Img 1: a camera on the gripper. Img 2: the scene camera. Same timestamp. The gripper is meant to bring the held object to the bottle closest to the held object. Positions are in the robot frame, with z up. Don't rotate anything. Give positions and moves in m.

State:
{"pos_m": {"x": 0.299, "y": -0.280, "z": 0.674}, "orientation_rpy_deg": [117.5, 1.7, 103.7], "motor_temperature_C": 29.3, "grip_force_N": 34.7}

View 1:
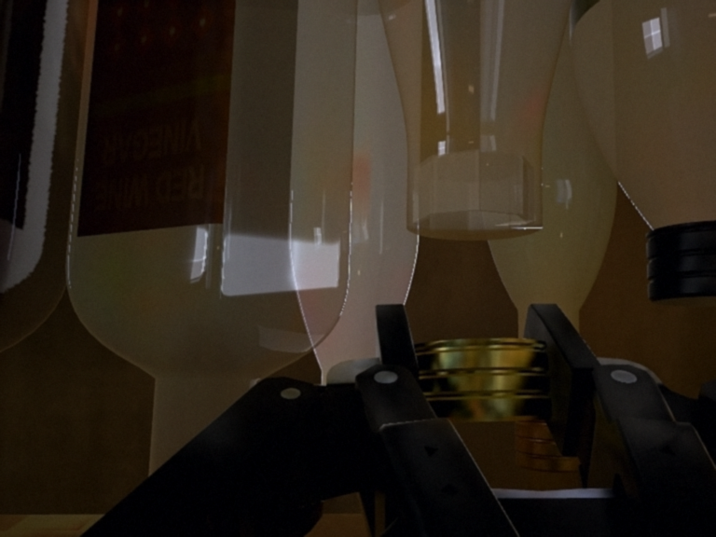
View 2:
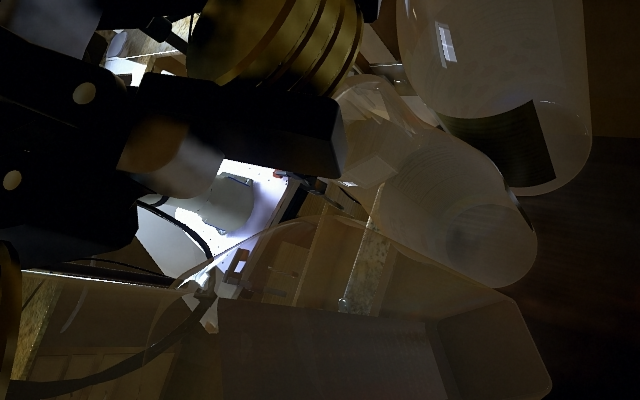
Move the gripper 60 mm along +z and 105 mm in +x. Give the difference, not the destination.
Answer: {"x": 0.105, "y": 0.000, "z": 0.060}

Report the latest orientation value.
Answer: [117.5, 1.7, 103.7]
